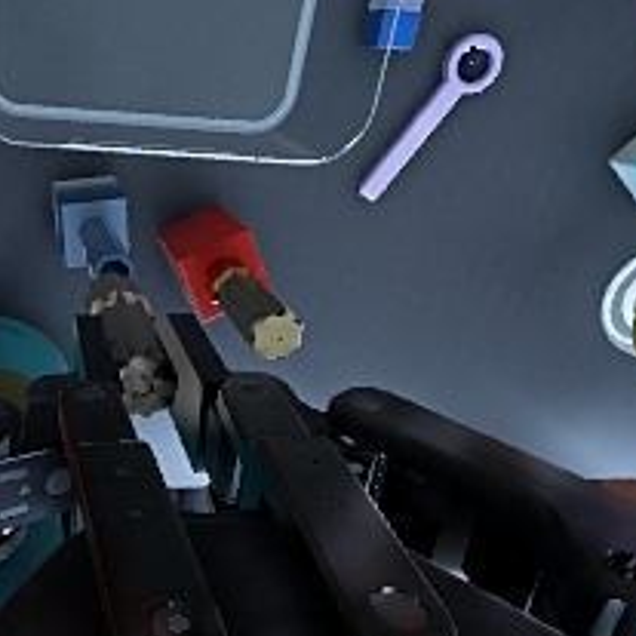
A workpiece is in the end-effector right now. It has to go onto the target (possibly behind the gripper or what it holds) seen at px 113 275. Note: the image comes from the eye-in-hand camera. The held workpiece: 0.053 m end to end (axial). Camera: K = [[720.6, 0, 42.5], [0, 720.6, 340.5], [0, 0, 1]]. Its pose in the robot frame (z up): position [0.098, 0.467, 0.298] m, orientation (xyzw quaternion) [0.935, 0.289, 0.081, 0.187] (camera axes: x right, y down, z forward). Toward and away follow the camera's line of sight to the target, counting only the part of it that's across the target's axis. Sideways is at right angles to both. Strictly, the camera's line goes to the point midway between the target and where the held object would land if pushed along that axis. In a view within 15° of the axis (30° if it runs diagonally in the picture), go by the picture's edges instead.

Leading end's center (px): [112, 299]
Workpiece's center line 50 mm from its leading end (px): [142, 381]
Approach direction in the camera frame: [-0.04, -0.40, 0.92]
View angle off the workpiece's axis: 23.2°
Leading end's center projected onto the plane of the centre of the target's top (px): [105, 282]
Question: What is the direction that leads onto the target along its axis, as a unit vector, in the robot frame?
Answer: [0.00, 0.00, -1.00]
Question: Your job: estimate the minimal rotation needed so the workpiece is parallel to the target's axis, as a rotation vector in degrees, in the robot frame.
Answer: [-1, -1, 0]
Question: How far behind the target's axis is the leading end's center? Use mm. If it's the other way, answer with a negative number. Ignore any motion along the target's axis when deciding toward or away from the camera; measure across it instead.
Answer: 1.4
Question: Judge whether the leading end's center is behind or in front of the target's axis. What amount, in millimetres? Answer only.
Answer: Behind, 1.4 mm
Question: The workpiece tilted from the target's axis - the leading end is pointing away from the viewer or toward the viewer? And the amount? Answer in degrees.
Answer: Toward, 1.6°
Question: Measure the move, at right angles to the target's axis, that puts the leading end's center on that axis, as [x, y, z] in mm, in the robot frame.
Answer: [0.5, 3.3, 0.0]
